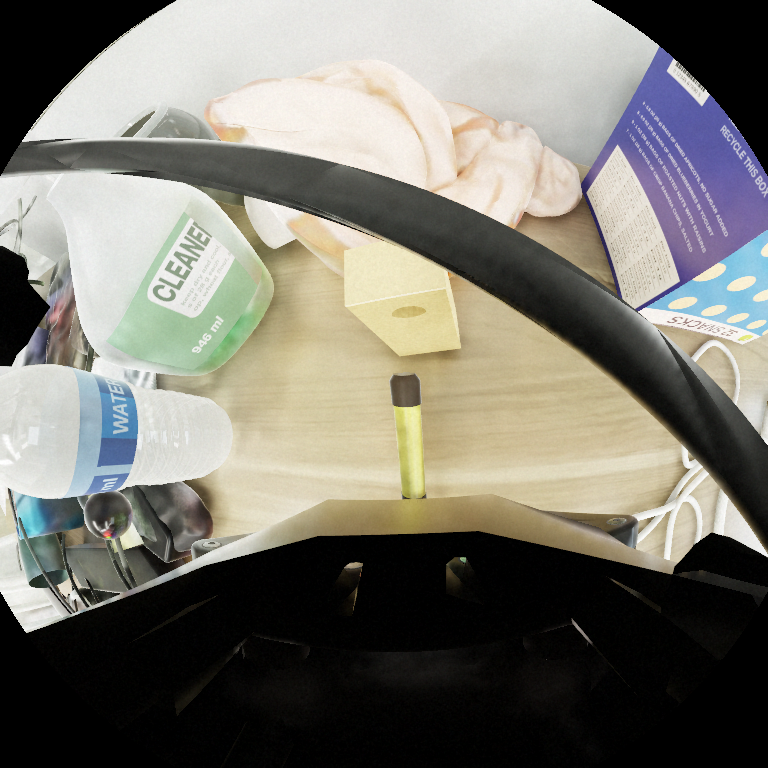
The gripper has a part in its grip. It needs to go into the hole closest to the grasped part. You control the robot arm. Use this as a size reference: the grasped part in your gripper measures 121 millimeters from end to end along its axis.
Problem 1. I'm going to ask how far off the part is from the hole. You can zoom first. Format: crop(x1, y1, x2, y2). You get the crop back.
crop(270, 260, 540, 530)
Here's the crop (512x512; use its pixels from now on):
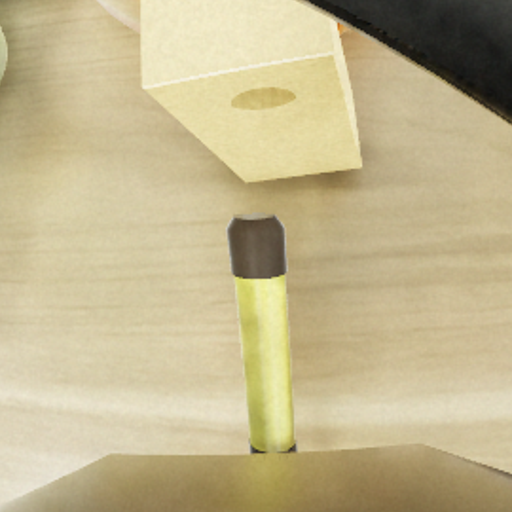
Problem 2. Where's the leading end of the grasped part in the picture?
(253, 216)
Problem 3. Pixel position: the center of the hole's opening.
(262, 99)
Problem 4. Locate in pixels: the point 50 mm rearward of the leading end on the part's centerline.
(260, 408)
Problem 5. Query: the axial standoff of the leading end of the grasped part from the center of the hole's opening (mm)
27.6 mm
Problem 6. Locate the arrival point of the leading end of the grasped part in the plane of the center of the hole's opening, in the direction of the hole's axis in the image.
(245, 104)
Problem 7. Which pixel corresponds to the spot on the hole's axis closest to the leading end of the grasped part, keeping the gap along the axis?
(272, 212)
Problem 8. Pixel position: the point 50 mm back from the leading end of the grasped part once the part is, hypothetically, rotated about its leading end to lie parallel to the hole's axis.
(267, 435)
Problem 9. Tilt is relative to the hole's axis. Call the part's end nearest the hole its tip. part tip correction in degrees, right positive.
-2
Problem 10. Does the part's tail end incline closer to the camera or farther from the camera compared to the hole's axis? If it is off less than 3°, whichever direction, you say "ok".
farther
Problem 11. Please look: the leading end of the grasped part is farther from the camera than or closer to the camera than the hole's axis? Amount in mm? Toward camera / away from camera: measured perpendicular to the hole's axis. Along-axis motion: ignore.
farther, 2.7 mm
